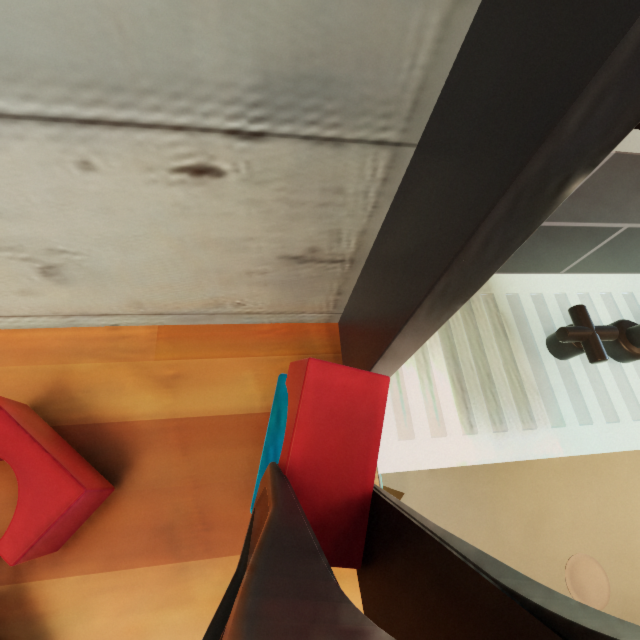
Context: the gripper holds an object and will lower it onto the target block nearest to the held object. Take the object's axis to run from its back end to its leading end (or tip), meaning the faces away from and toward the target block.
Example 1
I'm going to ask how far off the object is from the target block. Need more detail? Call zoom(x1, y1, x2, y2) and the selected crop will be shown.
zoom(170, 320, 440, 590)
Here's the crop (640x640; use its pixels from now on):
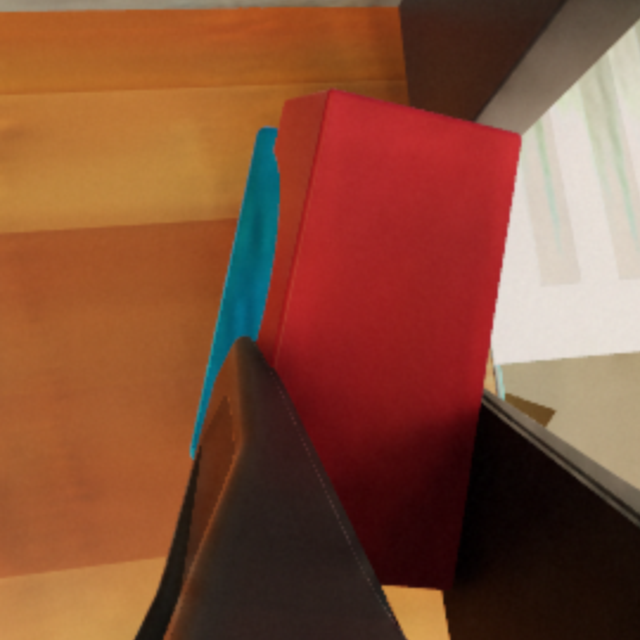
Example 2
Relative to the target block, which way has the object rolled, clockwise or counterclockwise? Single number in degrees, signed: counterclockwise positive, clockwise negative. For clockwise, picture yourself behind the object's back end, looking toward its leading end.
0.0
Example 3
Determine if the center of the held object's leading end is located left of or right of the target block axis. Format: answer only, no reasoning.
right
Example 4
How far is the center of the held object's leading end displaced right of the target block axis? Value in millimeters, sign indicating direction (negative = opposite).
2.7
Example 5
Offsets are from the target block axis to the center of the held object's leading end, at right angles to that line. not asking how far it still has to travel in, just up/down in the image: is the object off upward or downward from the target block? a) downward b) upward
a
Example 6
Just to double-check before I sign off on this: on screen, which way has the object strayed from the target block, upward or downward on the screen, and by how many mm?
Downward, 1.7 mm
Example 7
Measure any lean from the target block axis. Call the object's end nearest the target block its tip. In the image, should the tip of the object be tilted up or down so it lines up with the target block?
down
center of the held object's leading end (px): (331, 297)
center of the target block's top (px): (309, 292)
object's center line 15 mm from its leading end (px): (358, 315)
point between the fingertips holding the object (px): (334, 372)
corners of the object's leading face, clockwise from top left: (283, 98), (445, 136), (380, 506), (197, 486)
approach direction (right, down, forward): [-0.14, 0.42, 0.90]
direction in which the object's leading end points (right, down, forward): [-0.30, 0.16, 0.94]
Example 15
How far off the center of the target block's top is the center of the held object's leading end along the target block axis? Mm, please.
Can't tell exactly when looking along the axis: about 2 to 19 mm. A side view would settle it.
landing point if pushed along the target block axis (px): (324, 302)
